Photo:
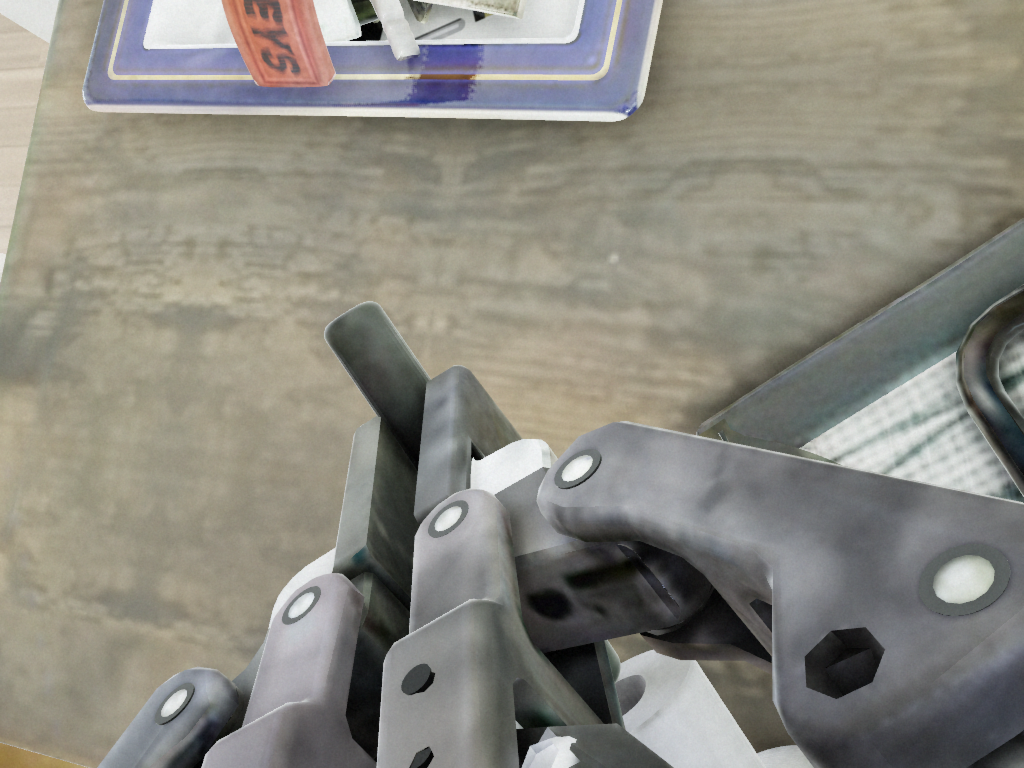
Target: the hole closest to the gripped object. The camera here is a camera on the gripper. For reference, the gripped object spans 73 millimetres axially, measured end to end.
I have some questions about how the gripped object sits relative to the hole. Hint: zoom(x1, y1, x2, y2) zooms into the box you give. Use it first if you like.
zoom(560, 620, 680, 740)
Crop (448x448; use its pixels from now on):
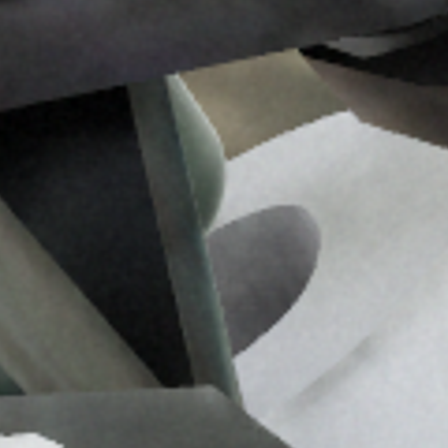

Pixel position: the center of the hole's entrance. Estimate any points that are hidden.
(207, 301)

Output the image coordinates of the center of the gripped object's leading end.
(148, 246)

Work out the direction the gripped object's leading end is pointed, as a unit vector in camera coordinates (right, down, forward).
[0.56, 0.83, 0.05]

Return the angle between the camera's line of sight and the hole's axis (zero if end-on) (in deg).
70

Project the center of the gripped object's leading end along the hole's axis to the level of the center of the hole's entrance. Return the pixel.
(181, 296)

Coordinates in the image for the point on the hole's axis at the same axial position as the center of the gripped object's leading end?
(174, 250)

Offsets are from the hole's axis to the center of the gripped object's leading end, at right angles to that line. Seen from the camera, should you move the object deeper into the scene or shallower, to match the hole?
Shallower

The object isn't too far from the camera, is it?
Yes, it is.

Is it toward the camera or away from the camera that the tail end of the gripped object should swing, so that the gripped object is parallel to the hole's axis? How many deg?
0°

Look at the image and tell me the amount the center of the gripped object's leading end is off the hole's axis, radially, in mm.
2.5
